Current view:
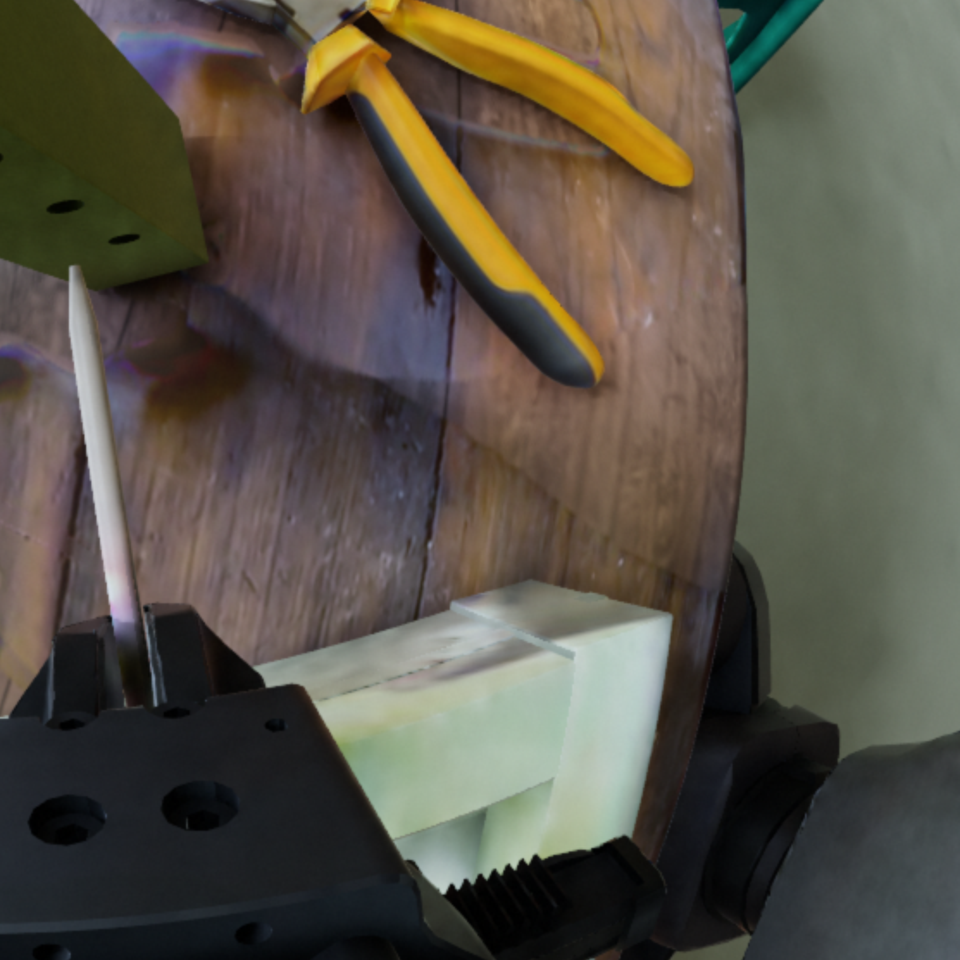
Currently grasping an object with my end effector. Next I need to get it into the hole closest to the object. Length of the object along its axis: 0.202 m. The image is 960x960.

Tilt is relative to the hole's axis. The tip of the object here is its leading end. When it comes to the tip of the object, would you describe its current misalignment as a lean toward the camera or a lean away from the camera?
Away
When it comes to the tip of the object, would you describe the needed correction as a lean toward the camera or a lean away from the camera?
Toward
